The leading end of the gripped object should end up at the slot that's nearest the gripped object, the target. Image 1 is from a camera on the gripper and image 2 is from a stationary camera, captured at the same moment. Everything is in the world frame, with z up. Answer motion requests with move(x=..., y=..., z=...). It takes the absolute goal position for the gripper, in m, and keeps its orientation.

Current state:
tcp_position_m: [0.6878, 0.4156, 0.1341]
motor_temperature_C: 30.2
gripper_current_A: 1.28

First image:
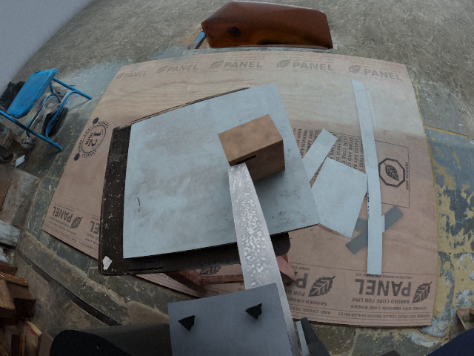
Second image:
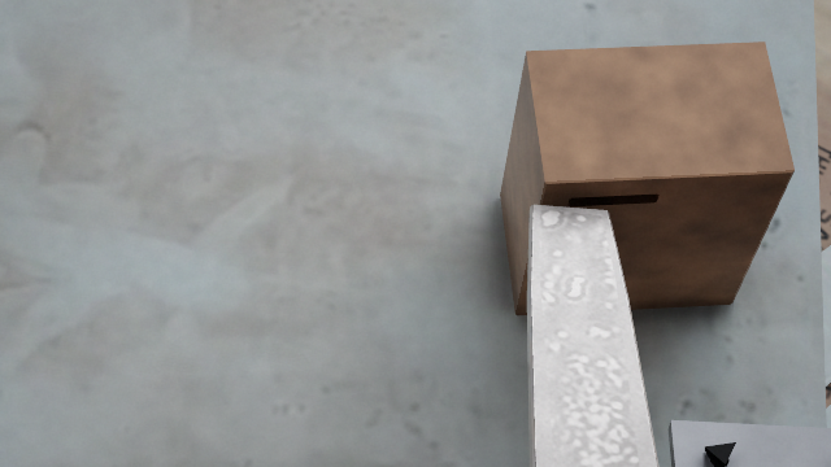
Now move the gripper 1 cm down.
move(x=0.6878, y=0.4156, z=0.1241)

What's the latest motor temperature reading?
30.2 C
